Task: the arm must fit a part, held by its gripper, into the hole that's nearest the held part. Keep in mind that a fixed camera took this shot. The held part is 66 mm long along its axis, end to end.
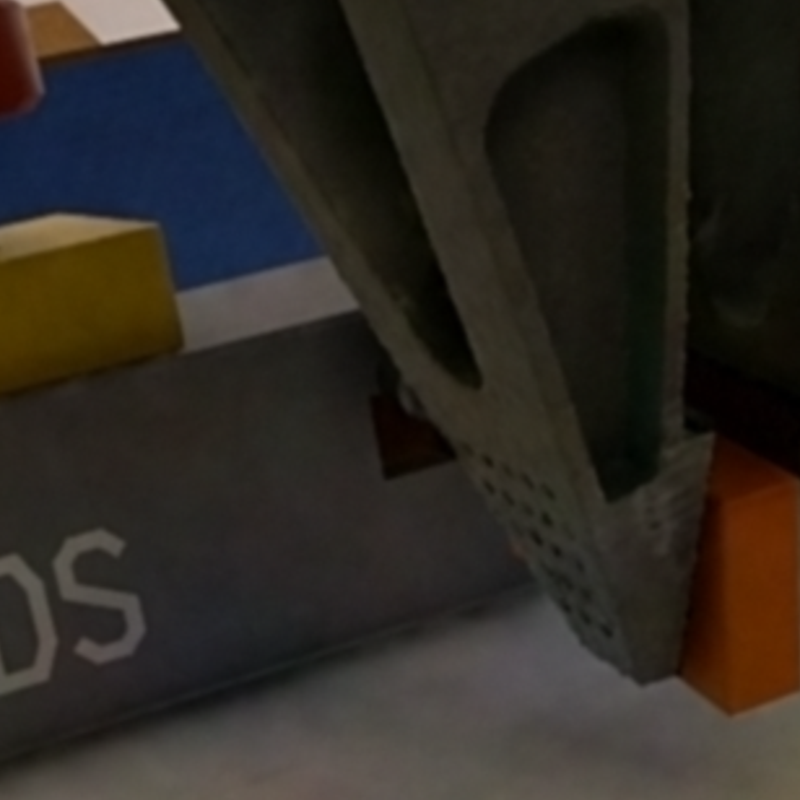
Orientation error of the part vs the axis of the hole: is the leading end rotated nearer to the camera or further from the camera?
Nearer

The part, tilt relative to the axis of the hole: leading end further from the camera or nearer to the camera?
Nearer

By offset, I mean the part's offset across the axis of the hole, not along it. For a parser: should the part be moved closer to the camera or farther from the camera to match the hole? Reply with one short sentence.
It should be moved farther from the camera.

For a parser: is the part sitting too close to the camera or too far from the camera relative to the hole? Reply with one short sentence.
It is too close to the camera.

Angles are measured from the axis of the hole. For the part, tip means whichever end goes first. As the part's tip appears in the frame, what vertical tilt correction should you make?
Tip tilted down

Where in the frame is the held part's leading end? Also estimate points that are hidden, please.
[407, 366]

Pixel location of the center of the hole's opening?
[415, 428]

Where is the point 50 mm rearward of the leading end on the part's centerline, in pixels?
[658, 531]

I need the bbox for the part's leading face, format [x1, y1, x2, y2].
[373, 330, 441, 402]

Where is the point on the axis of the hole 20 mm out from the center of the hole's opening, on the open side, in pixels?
[499, 455]

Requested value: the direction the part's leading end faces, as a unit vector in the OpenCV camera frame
[-0.41, -0.39, 0.82]

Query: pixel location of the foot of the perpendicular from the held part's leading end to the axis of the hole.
[419, 429]

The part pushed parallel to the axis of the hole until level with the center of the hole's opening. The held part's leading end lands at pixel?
[403, 365]

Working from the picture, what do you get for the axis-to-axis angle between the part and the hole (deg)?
10 degrees
